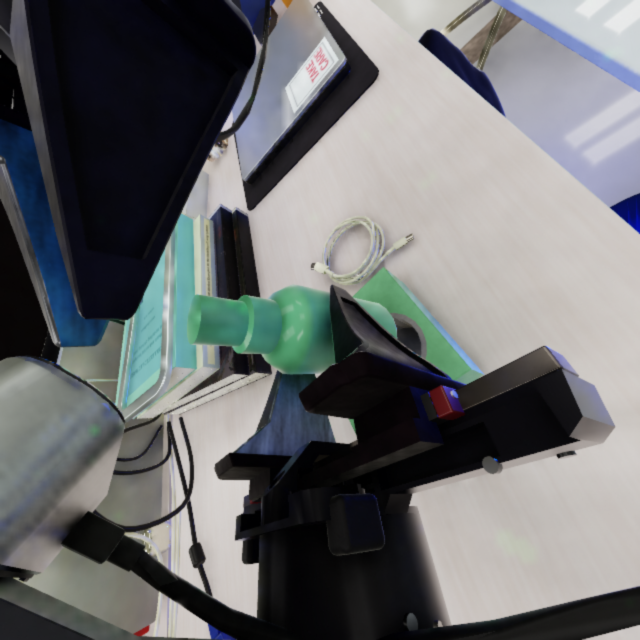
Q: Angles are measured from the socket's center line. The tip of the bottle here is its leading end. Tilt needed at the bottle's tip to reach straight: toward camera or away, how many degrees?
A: Away, 9°
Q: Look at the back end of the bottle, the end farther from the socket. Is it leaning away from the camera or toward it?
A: Away
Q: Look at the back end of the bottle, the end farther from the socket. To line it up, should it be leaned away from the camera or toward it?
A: Toward it
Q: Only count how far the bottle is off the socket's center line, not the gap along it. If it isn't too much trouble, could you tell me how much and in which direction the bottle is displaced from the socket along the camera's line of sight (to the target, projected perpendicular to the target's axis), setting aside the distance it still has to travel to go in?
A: 3.7 mm away from the camera
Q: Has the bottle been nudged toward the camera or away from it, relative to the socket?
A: Away from it
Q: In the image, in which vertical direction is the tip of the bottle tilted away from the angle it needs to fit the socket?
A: Up
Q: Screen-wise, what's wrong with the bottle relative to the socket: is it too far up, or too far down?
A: It's too far up on the screen.
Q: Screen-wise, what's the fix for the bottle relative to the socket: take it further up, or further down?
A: Take it further down on the screen.
